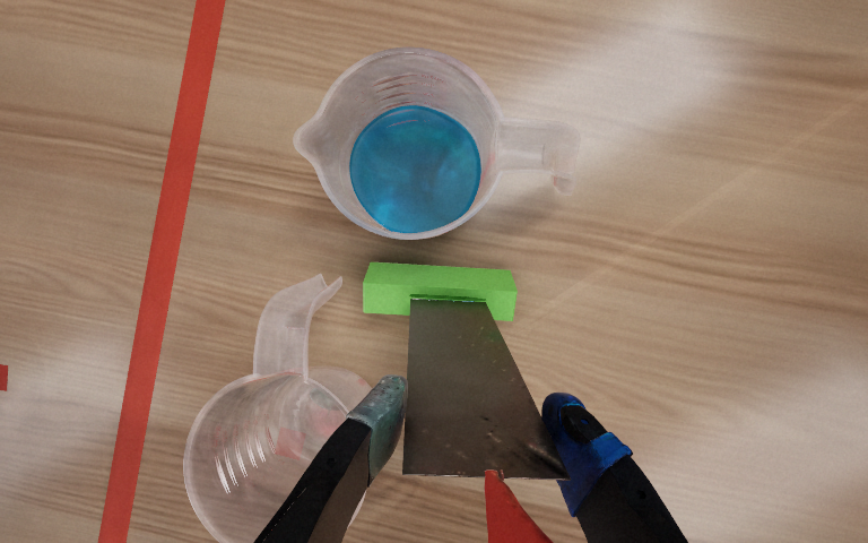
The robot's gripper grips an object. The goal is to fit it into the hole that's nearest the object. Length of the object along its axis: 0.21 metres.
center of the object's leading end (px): (448, 300)
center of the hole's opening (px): (447, 297)
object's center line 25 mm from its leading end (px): (452, 314)
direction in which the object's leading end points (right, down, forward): [-0.06, -0.24, 0.97]
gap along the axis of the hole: 2.9 mm
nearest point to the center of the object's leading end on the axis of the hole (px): (447, 299)
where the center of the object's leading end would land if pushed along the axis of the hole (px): (448, 298)
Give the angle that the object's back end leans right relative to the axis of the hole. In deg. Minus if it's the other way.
5
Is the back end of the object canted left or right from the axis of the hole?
right
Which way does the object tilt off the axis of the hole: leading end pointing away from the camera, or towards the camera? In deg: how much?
11° away
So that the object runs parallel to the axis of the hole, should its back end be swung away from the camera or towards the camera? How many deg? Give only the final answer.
11° away
